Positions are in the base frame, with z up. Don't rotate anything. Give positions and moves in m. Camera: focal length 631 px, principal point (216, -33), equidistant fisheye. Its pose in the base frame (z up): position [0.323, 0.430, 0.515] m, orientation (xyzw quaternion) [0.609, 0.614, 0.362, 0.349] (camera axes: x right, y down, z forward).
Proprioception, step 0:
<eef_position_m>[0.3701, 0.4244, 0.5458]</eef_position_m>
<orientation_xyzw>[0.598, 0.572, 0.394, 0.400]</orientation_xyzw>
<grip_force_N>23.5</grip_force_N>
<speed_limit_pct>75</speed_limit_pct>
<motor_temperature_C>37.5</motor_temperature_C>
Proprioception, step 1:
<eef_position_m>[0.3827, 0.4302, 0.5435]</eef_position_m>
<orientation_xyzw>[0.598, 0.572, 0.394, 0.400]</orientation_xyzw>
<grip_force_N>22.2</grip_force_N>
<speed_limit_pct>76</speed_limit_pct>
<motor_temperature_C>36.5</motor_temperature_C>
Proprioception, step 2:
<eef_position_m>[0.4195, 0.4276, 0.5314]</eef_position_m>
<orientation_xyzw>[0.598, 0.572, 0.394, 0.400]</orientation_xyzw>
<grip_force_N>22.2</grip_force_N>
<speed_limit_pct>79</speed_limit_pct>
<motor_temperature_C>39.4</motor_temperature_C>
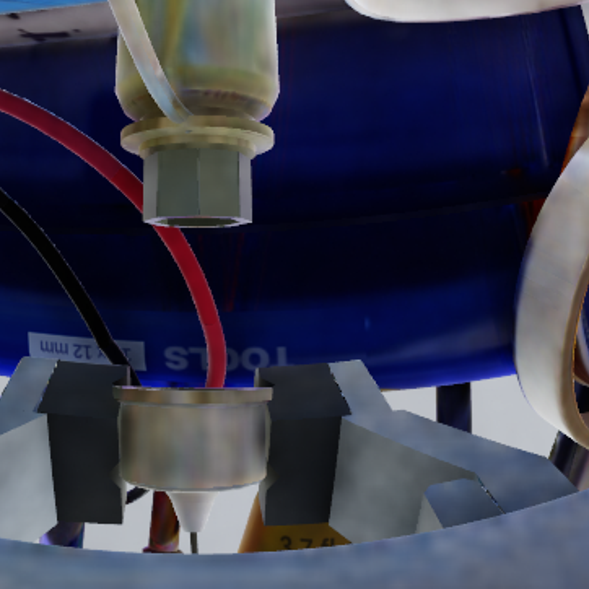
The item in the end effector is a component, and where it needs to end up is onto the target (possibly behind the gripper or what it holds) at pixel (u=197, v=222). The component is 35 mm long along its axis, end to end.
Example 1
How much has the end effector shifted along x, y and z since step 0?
[0.0494, 0.0032, -0.0144]
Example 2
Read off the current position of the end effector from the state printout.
[0.4195, 0.4276, 0.5314]
